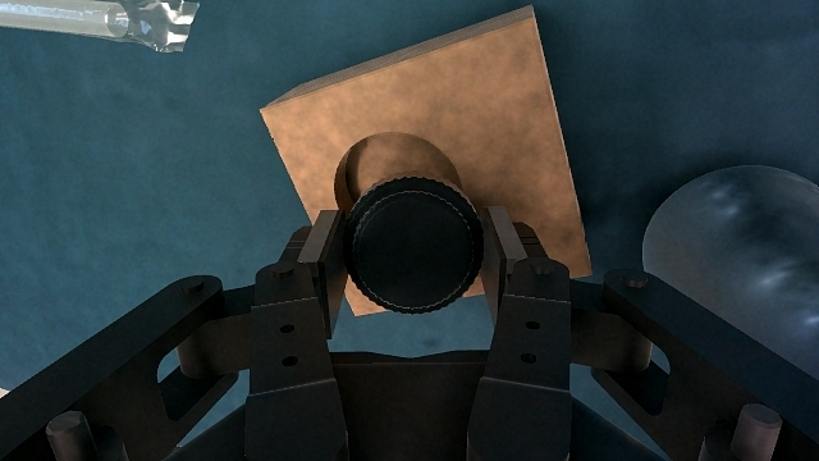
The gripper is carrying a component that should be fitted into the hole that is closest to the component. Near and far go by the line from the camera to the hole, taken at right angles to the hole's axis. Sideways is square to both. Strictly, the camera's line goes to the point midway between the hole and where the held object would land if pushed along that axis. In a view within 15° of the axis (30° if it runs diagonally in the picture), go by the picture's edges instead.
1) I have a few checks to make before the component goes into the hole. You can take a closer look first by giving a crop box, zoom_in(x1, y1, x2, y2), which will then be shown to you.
zoom_in(270, 30, 580, 340)
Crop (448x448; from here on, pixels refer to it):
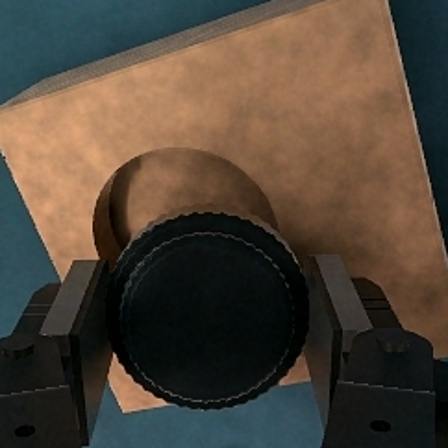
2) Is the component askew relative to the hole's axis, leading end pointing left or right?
Left
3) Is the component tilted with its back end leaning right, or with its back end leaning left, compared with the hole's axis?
Right
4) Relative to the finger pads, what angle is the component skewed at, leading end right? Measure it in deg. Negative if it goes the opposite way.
0
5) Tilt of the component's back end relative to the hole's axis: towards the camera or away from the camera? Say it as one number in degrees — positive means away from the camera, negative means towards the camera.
-18
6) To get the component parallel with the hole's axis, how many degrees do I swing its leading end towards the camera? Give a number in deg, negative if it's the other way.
18
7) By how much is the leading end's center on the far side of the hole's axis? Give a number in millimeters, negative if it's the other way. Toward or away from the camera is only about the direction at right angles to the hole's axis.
6.0
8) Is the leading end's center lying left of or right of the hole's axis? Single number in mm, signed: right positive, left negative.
10.0
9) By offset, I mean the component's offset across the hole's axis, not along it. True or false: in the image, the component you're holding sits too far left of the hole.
False
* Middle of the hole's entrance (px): (184, 239)
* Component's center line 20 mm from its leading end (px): (207, 322)
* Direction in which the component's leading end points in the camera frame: [0.01, -0.24, 0.97]
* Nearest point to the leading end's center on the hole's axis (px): (175, 255)
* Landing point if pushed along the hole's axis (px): (214, 279)
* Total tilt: 18 deg
